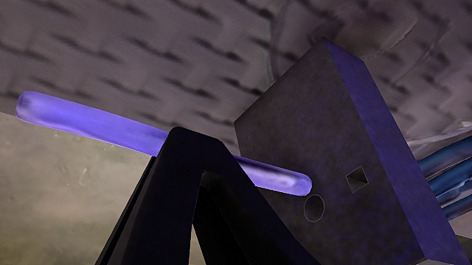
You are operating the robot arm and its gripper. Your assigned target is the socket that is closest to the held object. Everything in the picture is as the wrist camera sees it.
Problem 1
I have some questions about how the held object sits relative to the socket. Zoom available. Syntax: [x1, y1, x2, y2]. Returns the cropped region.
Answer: [220, 130, 350, 260]
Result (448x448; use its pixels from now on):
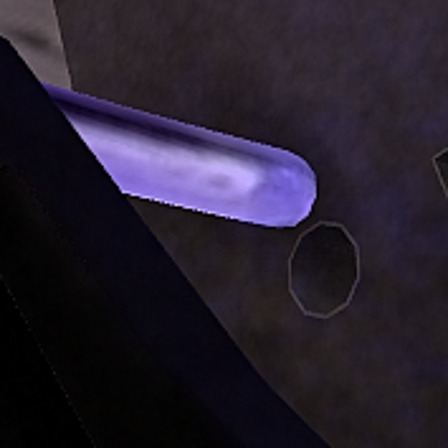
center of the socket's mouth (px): (323, 269)
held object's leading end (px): (298, 194)
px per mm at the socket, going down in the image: 11.1
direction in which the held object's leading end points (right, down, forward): [0.81, 0.27, 0.51]
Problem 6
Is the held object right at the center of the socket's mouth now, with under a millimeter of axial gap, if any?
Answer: no
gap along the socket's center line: 6.1 mm
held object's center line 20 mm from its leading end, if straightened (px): (130, 142)
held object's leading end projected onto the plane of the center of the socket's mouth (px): (344, 208)
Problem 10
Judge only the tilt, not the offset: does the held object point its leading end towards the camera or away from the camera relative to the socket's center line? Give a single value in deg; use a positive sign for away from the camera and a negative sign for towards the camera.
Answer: -3.7
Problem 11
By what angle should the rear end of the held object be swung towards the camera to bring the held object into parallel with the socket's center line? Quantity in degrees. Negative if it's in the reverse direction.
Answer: 3.7
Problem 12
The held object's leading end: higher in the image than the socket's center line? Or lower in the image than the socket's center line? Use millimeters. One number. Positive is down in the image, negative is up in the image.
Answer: -5.7
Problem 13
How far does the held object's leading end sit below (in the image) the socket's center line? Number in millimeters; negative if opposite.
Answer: -5.7
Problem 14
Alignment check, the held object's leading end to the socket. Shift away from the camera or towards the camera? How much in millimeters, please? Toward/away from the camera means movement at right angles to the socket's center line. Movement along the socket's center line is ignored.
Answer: away, 0.6 mm
